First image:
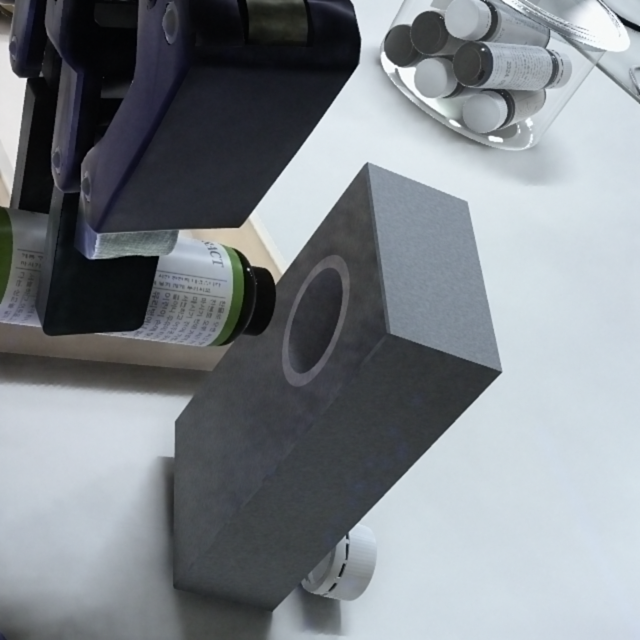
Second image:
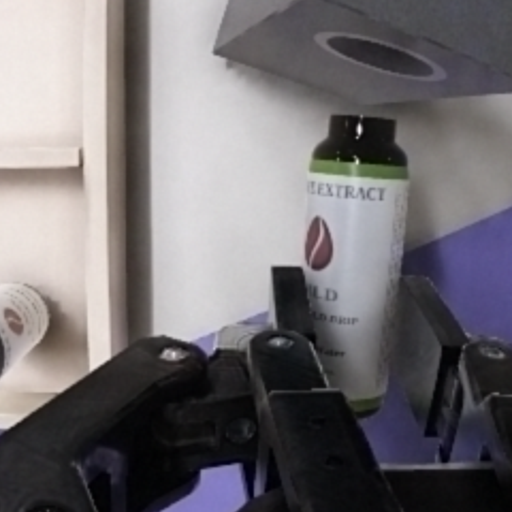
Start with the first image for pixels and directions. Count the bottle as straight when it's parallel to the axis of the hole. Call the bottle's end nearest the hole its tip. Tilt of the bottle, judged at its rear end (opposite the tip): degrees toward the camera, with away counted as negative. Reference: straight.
10°
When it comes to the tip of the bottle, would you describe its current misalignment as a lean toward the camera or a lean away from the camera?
Away
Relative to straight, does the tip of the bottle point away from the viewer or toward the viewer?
away
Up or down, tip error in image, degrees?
Up 9°
